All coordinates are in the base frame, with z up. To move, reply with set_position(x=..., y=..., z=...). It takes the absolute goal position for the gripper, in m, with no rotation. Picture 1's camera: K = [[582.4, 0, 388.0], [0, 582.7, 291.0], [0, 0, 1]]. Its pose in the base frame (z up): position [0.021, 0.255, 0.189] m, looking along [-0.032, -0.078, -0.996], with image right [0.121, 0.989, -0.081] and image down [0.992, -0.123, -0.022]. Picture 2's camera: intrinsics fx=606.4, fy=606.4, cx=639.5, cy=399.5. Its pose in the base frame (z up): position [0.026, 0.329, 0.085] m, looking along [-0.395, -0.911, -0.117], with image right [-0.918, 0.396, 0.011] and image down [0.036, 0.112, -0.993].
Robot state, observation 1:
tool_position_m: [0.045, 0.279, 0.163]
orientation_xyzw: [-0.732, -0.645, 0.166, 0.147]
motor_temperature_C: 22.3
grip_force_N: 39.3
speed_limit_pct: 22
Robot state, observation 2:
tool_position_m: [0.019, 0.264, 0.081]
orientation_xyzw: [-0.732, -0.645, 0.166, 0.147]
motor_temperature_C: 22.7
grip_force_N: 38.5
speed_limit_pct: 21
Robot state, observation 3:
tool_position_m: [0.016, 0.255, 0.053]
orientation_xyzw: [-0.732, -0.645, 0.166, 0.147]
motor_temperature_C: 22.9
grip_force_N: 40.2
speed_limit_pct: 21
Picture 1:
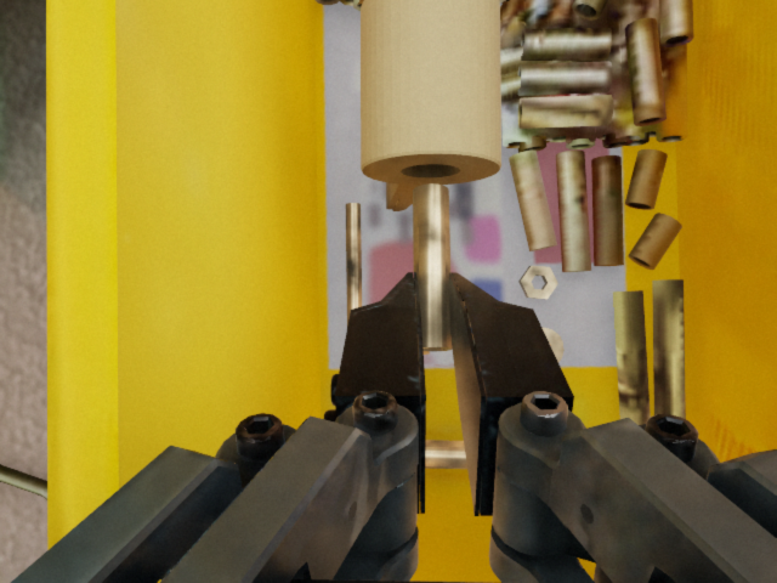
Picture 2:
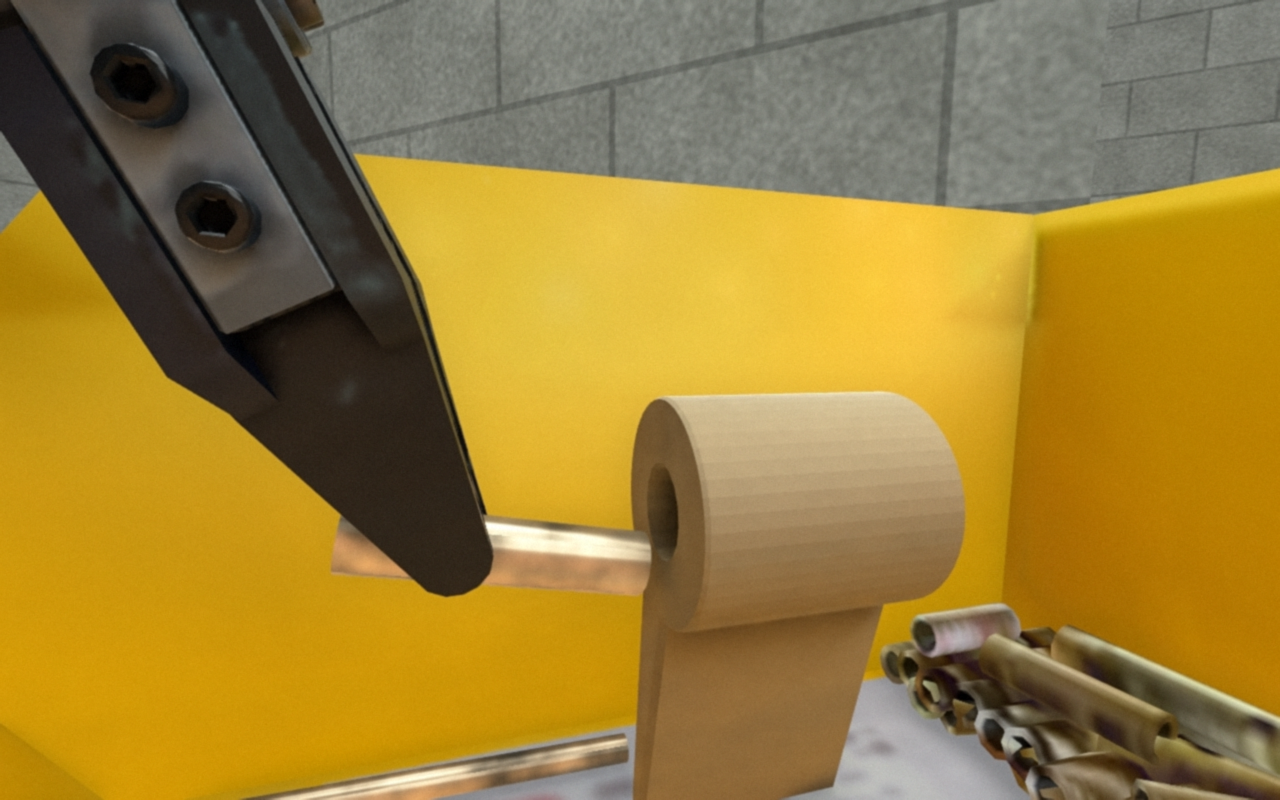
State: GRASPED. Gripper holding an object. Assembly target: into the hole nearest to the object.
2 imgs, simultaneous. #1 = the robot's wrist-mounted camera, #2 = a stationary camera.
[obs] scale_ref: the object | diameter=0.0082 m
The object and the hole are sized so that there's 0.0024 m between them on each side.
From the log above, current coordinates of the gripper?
[0.016, 0.255, 0.053]
